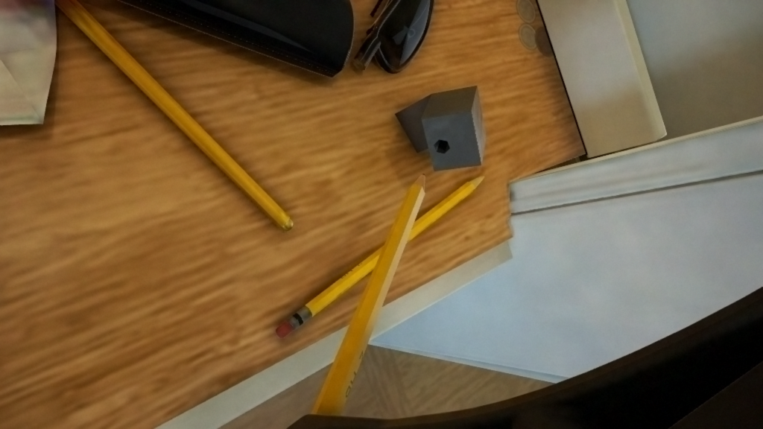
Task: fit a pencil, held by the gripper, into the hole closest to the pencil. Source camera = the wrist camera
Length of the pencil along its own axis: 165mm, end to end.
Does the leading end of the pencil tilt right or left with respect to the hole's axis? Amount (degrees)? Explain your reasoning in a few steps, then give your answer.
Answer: Leading end at x=423, y=174
50 mm back along its center line: x=396, y=241
If it were straight, that would be at x=401, y=238
The difference has a component of 4.4 px left
At about 2.6 px/mm, that's 4.4 / 2.6 = 1.7 mm
Its rear end leans asin(1.7 / 50) = 2° that way, so its leading end points right
Answer: right, 2°

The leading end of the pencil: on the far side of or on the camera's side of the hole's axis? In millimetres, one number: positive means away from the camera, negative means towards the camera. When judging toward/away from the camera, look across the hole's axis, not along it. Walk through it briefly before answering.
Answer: Leading end at x=423, y=174, hole at x=441, y=146
Gap along the axis ≈ 37.0 mm
Pushed straight in, it lands at x=435, y=139
Its miss has a component of 5.2 px towards the camera
Scale that way ≈ 1.72 px/mm
Offset = 5.2 / 1.72 = 3.0 mm
Answer: -3.0

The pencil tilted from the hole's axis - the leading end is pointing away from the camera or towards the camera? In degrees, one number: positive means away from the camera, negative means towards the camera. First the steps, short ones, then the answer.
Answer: If it were straight, the pencil would be seen about 31° from end-on
It's seen about 34° from end-on
Its rear end leans 34 - 31 = 3° away from the camera, so its leading end points towards the camera
Answer: -3

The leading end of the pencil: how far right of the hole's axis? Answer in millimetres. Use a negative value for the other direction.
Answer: -4.3
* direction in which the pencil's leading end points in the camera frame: [0.28, -0.58, 0.77]
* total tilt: 3°
